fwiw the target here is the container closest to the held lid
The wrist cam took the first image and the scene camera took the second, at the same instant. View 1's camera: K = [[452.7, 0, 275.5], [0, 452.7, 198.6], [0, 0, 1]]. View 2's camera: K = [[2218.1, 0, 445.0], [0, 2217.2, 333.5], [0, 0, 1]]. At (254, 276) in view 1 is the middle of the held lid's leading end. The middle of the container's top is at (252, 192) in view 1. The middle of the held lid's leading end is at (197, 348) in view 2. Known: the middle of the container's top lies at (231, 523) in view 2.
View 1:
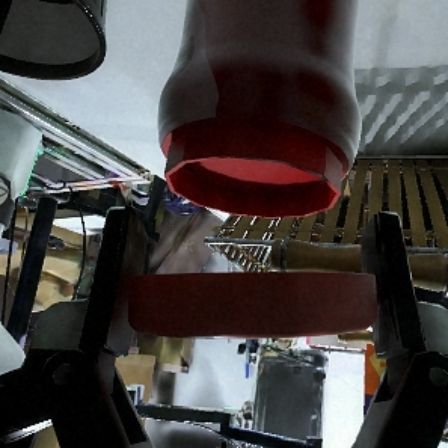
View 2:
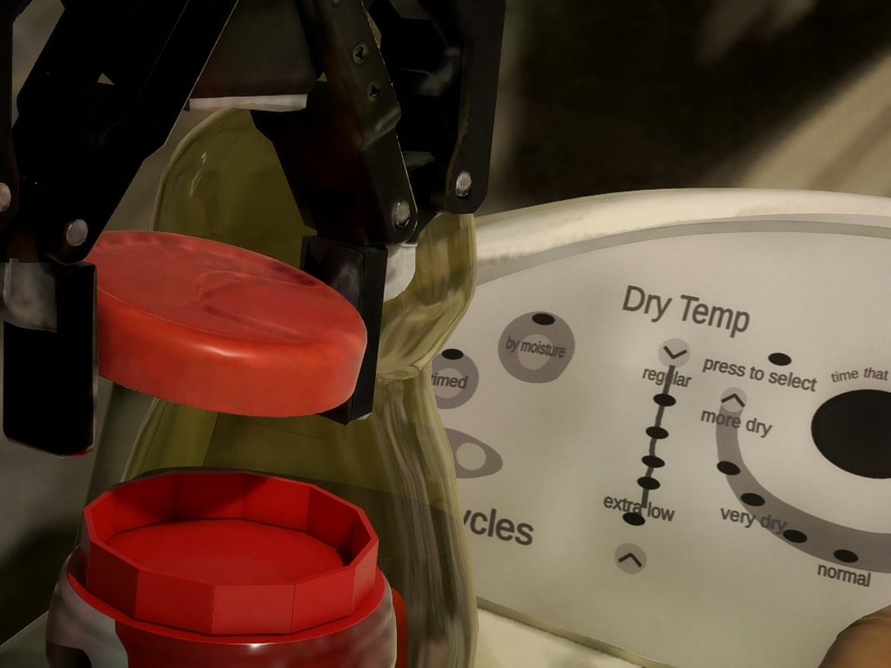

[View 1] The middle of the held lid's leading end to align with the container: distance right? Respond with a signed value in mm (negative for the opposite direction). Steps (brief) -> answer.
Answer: Leading end at (254, 276), container at (252, 192)
Gap along the axis ≈ 30.6 mm
Pushed straight on, it lands at (264, 173)
Its miss has a component of 10.0 px right
Scale that way ≈ 3.17 px/mm
Offset = 10.0 / 3.17 = 3.2 mm
Answer: -3.2
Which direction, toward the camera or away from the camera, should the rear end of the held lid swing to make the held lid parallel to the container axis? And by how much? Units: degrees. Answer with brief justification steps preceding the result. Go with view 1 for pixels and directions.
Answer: If it were straight, the held lid would be seen about 81° from end-on
It's seen about 88° from end-on
Its rear end leans 88 - 81 = 7° away from the camera, so its leading end points toward the camera
Answer: toward, 7°
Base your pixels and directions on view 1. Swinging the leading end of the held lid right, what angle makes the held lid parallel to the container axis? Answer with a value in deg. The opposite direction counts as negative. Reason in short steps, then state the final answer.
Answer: Leading end at (254, 276)
10 mm back along its center line: (254, 313)
If it were straight, that would be at (250, 313)
The difference has a component of 4.0 px right
At about 3.72 px/mm, that's 4.0 / 3.72 = 1.1 mm
Its rear end leans asin(1.1 / 10) = 6° that way, so its leading end points left
Answer: 6
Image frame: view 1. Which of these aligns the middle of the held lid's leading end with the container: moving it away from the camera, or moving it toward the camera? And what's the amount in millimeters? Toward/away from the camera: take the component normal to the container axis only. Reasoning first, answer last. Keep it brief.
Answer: View 1: leading end at (254, 276), container at (252, 192)
View 2: leading end at (197, 348), container at (231, 523)
Let g be the gap along the axis, d the offset away from view 1's camera, and s the offset to the right in view 1
s ≈ 3.1 mm
In view 1 it looks 22.7 mm out along the axis: 0.94 g + 0.34 d = 22.7
In view 2 it looks -9.4 mm across the axis (right is positive): 0.65 d + 0.76 s = -9.4
Solving: g = 30.7 mm, d = -18.1 mm
Answer: away, 18.1 mm
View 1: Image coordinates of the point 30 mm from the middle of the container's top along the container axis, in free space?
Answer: (242, 282)
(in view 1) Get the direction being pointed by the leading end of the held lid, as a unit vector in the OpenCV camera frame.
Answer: [-0.01, -0.98, 0.19]
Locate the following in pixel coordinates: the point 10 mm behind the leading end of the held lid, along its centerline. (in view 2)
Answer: (208, 302)
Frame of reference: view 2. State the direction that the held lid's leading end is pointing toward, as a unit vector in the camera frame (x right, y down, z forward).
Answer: [-0.27, 0.91, 0.31]
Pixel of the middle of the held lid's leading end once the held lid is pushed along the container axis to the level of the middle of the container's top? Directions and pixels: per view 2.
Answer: (187, 490)
